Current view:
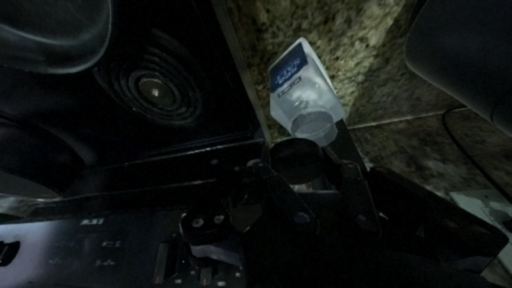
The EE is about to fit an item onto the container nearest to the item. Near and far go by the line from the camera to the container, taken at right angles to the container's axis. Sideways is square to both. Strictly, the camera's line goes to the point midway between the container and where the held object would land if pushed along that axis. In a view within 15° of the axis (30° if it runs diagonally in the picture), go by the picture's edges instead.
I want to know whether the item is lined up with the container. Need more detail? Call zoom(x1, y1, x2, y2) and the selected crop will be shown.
zoom(210, 50, 370, 210)
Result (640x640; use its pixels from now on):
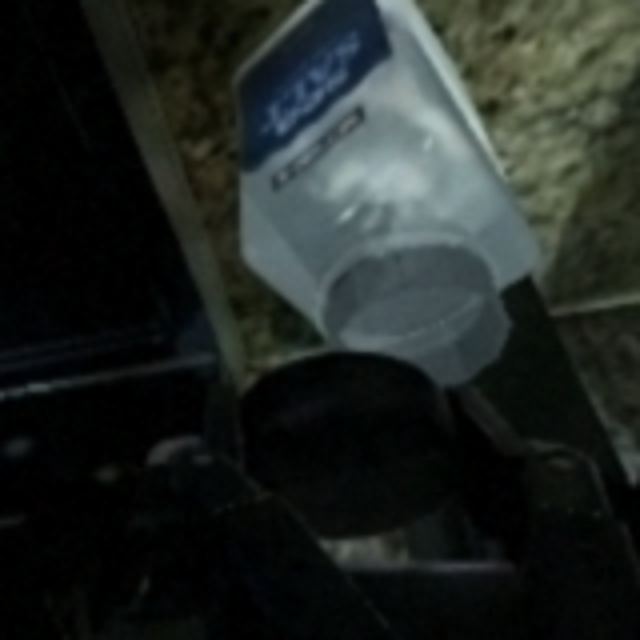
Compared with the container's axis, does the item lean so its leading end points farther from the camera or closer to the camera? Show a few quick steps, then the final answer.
If it were straight, the item would be seen about 56° from end-on
It's seen about 52° from end-on
Its tail end leans 56 - 52 = 4° closer to the camera, so its leading end points farther from the camera
Answer: Farther
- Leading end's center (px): (336, 424)
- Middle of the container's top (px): (417, 346)
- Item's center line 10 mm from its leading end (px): (341, 455)
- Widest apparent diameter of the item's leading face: 217 px
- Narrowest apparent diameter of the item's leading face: 132 px
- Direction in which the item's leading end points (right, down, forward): [0.05, -0.74, 0.68]
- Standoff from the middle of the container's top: 27.5 mm
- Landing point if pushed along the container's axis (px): (324, 345)
